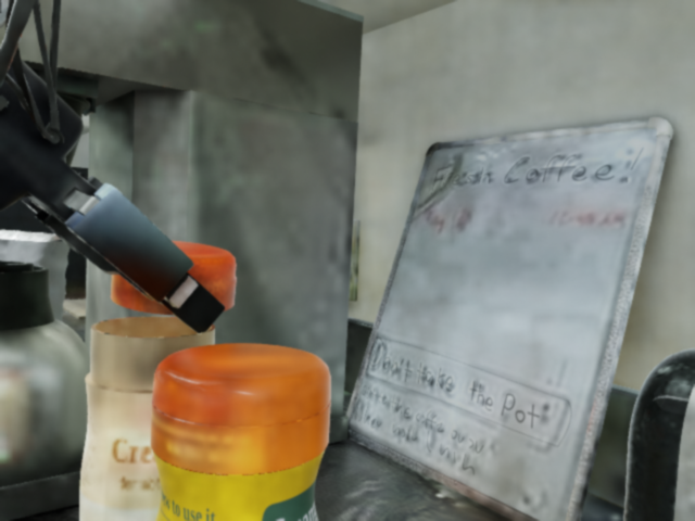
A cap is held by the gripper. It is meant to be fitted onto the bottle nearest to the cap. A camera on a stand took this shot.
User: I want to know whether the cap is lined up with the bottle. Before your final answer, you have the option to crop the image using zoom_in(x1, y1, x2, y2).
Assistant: zoom_in(70, 200, 300, 430)
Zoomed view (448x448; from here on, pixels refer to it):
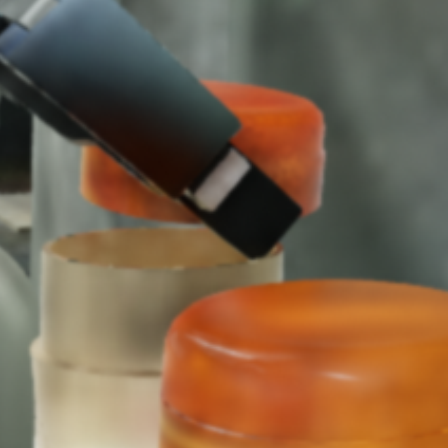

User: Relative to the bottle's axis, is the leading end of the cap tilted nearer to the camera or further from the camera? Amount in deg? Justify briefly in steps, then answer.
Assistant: If it were straight, the cap would be seen about 82° from end-on
It's seen about 76° from end-on
Its rear end leans 82 - 76 = 6° nearer to the camera, so its leading end points further from the camera
Answer: Further, 6°

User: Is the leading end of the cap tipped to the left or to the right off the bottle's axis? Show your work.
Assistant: Leading end at [203, 194]
10 mm back along its center line: [206, 164]
If it were straight, that would be at [204, 164]
The difference has a component of 1.3 px to the right
At about 3.2 px/mm, that's 1.3 / 3.2 = 0.4 mm
Its rear end leans asin(0.4 / 10) = 2° that way, so its leading end points to the left
Answer: Left

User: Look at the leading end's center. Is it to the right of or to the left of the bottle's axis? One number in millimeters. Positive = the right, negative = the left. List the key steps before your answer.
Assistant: Leading end at [203, 194], bottle at [166, 245]
Gap along the axis ≈ 12.4 mm
Pushed straight on, it lands at [202, 232]
Its miss has a component of 35.1 px to the right
Scale that way ≈ 3.32 px/mm
Offset = 35.1 / 3.32 = 10.6 mm
Answer: 10.6

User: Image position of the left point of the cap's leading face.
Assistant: [79, 188]

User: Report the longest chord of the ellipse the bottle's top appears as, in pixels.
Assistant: 238 px

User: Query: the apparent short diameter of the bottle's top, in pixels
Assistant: 41 px

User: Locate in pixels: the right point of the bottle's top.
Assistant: [284, 245]

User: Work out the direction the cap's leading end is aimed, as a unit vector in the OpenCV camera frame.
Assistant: [-0.12, 0.98, 0.15]

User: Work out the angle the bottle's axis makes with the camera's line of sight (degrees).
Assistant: 80°
